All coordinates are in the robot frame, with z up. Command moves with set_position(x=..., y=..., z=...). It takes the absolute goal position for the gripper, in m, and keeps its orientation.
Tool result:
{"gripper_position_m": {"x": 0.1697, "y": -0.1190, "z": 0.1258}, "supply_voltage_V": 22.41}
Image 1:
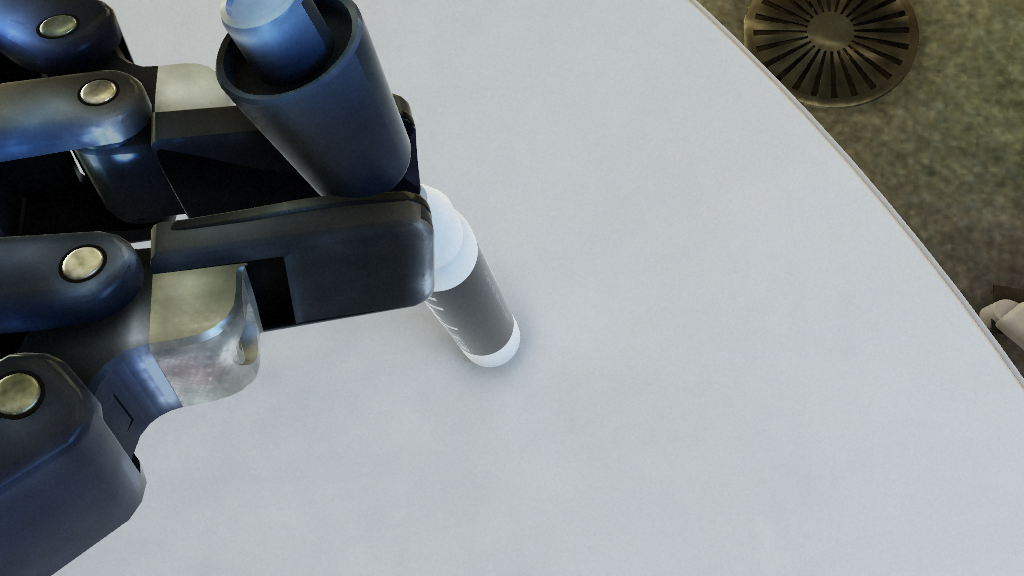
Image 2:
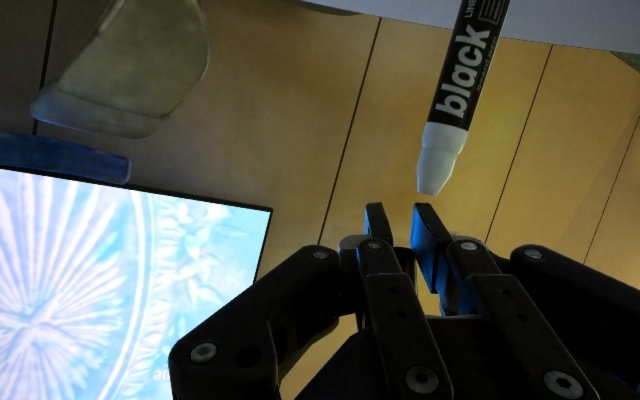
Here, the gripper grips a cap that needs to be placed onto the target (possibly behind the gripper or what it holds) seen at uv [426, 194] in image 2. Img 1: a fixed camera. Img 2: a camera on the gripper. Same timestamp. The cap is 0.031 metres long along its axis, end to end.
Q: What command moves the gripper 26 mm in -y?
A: set_position(x=0.1697, y=-0.1450, z=0.1258)

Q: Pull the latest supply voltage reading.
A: 22.41 V
